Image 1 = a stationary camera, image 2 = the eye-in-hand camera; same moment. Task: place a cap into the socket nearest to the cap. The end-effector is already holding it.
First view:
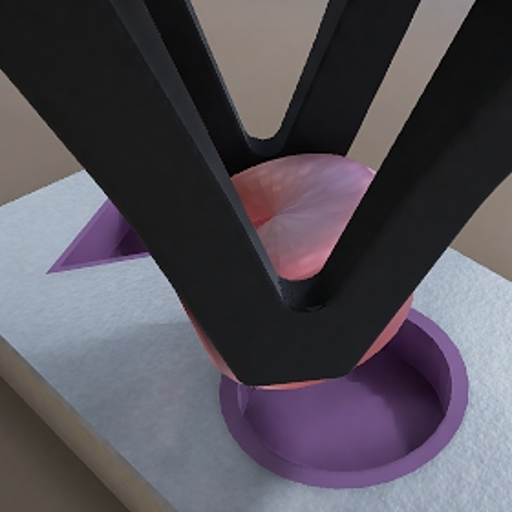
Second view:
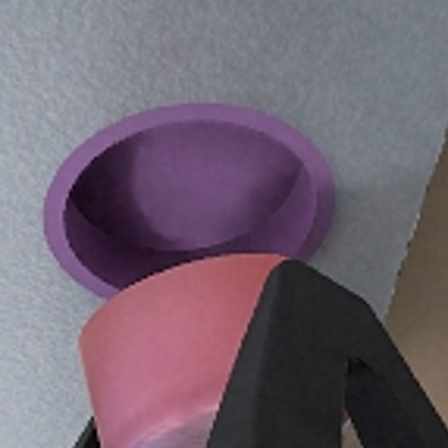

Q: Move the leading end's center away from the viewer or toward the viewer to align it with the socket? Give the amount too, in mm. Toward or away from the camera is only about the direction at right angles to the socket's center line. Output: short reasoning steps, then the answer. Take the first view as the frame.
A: The first view: leading end at (309,303), socket at (345,378)
The second view: leading end at (201,321), socket at (191,218)
Let g be the gap along the axis, d the offset away from the first view's camera, and s the offset to the right in the first view
s ≈ -5.7 mm
In the first view it looks 10.9 mm out along the axis: 0.65 g + 0.76 d + 0.03 s = 10.9
In the second view it looks -0.6 mm across the axis (right is positive): -0.84 d - 0.55 s = -0.6
Solving: g = 11.8 mm, d = 4.4 mm
Answer: 4.4 mm toward
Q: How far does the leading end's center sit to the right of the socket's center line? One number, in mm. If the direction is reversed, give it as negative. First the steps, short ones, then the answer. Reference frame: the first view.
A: Leading end at (309,303), socket at (345,378)
Gap along the axis ≈ 11.9 mm
Pushed straight in, it lands at (309,357)
Its miss has a component of 36.2 px to the left
Scale that way ≈ 6.38 px/mm
Offset = 36.2 / 6.38 = 5.7 mm
Answer: -5.7
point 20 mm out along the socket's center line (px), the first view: (348,283)
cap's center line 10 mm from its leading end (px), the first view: (289,253)
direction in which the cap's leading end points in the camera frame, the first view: [0.22, 0.77, 0.59]
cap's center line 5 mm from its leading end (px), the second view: (211,355)
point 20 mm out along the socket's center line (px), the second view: (208,334)
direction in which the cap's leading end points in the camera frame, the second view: [-0.27, -0.85, 0.45]
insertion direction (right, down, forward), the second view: [-0.13, -0.75, 0.65]
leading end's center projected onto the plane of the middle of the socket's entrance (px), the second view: (192,256)
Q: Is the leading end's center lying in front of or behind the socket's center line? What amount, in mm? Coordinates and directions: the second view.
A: 7.2 mm behind
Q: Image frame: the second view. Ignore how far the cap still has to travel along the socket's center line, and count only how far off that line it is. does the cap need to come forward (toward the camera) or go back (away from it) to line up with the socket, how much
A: forward, 7.2 mm
